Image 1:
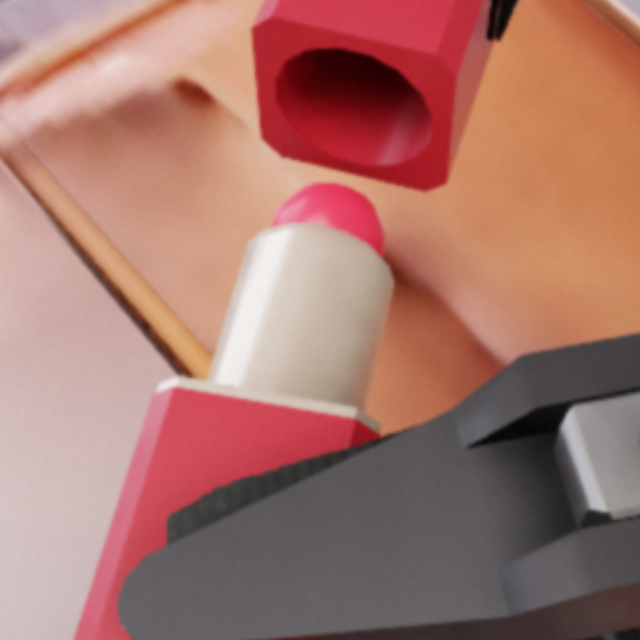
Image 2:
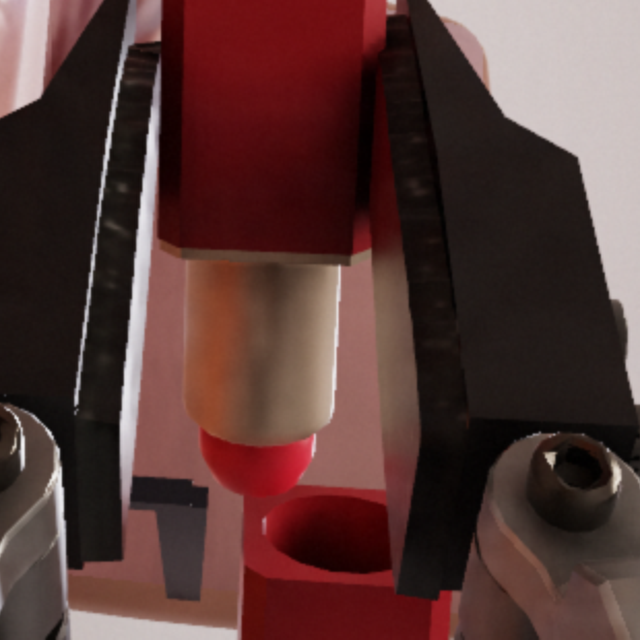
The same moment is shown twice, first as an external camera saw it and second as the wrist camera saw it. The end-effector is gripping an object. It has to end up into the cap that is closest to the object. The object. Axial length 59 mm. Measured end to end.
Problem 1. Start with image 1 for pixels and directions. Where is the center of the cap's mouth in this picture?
[353, 109]
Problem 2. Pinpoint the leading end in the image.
[338, 198]
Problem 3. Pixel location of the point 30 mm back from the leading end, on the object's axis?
[272, 447]
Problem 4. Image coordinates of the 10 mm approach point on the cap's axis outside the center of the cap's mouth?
[323, 183]
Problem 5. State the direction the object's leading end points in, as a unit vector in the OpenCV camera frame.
[0.17, -0.85, 0.50]
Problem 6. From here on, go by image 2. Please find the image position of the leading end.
[255, 486]
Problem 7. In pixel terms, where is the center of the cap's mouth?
[342, 532]
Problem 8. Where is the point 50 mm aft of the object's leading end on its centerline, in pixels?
[271, 24]
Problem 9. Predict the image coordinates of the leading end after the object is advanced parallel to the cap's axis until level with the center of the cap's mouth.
[253, 524]
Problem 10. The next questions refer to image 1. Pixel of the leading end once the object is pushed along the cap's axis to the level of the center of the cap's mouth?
[350, 167]
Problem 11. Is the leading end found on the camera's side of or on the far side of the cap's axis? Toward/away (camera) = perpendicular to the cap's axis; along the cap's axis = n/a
Far side
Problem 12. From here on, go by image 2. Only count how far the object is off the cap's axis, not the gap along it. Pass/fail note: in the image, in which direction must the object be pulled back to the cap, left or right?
Right
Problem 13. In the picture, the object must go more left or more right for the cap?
More right
